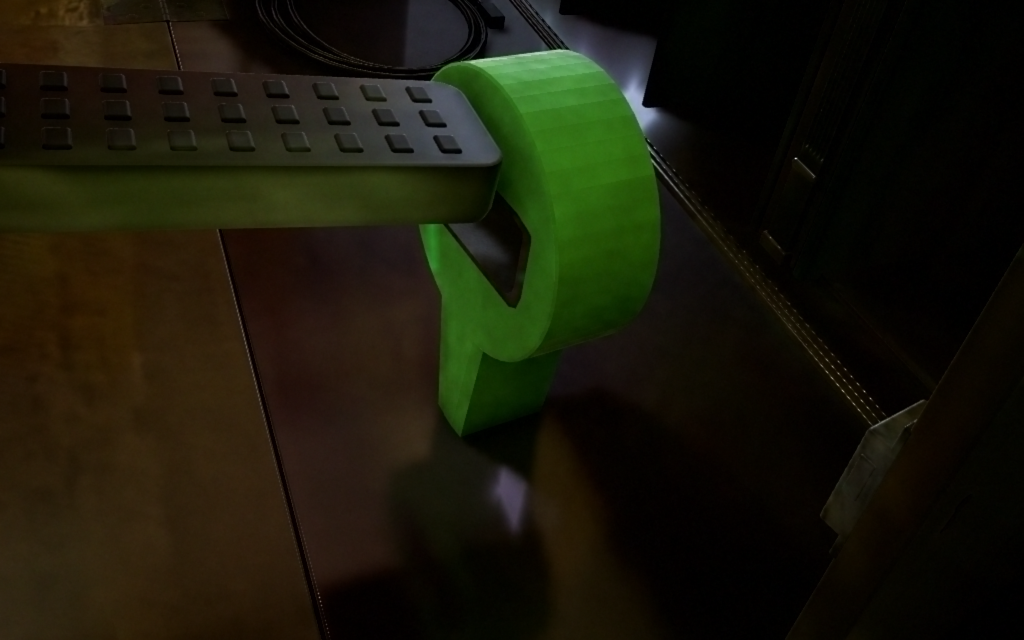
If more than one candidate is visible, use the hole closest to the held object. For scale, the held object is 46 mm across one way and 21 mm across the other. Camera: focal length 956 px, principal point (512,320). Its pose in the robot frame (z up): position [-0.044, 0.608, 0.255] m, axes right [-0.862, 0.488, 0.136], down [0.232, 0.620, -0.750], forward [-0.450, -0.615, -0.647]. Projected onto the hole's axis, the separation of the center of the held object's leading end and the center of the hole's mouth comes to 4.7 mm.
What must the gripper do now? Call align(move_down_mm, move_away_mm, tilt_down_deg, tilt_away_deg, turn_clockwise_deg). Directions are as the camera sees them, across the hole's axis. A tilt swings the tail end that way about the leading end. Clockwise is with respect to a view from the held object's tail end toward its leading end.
align(18.6, 18.7, 10, -4, -1)
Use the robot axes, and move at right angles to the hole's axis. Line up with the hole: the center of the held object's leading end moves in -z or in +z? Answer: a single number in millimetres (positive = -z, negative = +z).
+26.1
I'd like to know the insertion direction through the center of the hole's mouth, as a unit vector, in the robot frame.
[-1.00, 0.00, 0.00]
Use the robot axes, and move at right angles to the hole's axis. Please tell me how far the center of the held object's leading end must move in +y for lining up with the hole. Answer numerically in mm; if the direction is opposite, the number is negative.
-3.6
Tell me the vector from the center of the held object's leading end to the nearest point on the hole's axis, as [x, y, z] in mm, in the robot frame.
[0.0, -3.6, -26.1]
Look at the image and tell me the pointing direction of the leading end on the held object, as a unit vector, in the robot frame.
[-0.98, 0.15, -0.10]
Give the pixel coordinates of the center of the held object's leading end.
(476,150)
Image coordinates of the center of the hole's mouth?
(475,216)
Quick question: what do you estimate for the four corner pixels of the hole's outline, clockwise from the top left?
(441,135), (524,229), (511,302), (434,206)
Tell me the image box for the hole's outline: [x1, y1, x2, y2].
[434, 135, 524, 302]
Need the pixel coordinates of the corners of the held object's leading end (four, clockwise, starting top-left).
(461,86), (508,159), (493,218), (449,142)
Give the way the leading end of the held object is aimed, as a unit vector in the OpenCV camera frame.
[0.91, -0.06, 0.41]
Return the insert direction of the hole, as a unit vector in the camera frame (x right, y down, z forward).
[0.86, -0.23, 0.45]
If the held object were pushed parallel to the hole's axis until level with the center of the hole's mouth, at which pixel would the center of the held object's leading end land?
(491,147)
